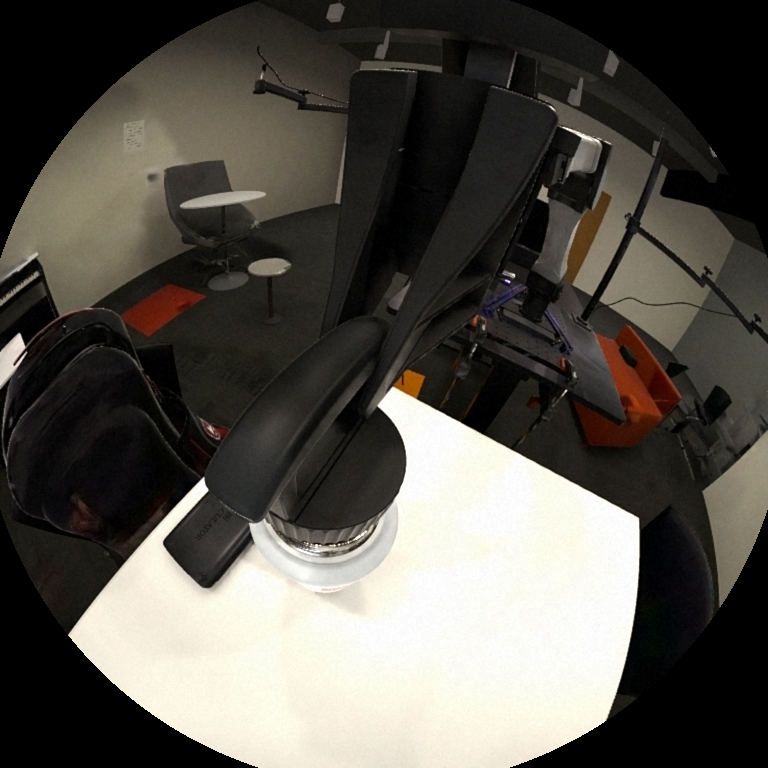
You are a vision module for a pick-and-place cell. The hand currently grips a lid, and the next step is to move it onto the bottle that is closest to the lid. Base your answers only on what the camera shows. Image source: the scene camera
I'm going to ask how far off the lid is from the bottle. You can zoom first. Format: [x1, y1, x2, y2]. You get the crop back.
[150, 330, 430, 610]
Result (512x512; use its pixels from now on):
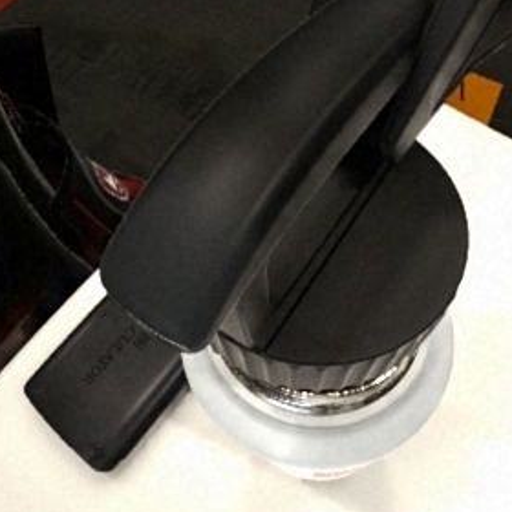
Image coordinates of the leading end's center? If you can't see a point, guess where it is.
(311, 258)
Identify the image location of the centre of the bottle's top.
(317, 291)
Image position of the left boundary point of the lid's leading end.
(175, 245)
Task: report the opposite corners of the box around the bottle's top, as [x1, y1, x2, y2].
[208, 198, 427, 400]
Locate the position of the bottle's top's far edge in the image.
(319, 197)
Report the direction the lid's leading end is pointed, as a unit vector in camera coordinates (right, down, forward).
[-0.23, 0.72, 0.65]
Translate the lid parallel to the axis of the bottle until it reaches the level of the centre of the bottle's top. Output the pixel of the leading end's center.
(311, 275)
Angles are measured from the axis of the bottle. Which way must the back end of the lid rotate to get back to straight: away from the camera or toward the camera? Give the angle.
Toward the camera, 3°
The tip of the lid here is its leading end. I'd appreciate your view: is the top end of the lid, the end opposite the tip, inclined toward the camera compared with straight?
No
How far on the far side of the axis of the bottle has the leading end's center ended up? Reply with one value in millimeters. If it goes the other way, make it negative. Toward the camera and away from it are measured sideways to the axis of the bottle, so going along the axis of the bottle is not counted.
4
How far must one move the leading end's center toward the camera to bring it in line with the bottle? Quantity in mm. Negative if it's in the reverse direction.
4
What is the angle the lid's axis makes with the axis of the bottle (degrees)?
4°
